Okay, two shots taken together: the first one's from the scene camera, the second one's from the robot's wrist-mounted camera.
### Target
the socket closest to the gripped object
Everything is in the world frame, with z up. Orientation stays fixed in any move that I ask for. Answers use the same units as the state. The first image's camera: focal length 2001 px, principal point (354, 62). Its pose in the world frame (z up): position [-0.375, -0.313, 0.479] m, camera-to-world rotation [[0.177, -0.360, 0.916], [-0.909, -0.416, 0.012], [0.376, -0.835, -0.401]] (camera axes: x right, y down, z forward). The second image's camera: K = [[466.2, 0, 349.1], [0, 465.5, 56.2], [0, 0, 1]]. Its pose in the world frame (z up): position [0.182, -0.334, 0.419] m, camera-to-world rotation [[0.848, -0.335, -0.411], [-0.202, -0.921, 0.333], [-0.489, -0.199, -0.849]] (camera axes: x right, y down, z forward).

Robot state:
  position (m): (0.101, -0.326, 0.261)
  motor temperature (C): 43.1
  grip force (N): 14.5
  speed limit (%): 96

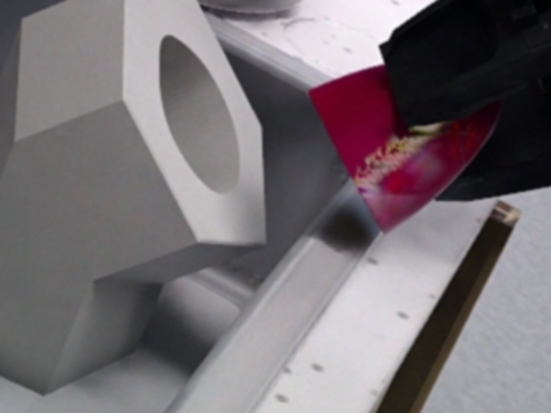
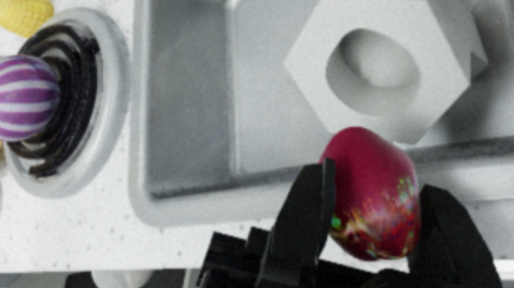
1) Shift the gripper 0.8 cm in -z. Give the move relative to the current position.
(0.000, 0.000, -0.008)
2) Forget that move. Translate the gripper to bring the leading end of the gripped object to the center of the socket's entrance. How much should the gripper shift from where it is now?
(0.009, 0.041, -0.010)
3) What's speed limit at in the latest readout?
96%
